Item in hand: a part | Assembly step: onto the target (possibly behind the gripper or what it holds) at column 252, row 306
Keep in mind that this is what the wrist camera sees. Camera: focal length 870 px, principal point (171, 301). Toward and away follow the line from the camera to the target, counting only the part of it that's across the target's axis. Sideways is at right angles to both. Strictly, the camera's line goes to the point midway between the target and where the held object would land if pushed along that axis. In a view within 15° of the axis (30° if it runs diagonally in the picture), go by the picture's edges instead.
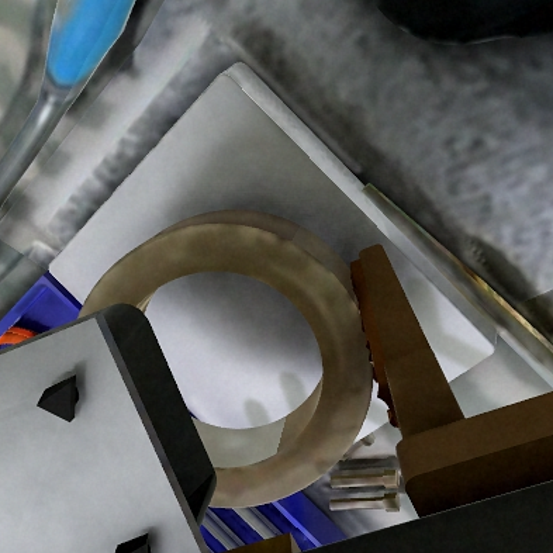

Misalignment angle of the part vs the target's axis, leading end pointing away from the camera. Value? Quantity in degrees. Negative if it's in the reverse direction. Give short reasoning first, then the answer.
If it were straight, the part would be seen about 34° from end-on
It's seen about 18° from end-on
Its tail end leans 34 - 18 = 16° nearer to the camera, so its leading end points further from the camera
Answer: 16

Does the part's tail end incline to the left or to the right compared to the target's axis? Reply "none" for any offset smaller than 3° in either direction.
none
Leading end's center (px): (232, 342)
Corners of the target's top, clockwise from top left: (223, 67), (501, 351), (274, 498), (42, 269)
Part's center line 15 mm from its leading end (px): (219, 364)
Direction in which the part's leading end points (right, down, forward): [0.22, -0.23, 0.95]
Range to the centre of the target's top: 18.4 cm
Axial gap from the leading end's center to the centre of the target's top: 14.9 mm
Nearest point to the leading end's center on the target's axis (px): (230, 339)
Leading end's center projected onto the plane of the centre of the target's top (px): (254, 308)
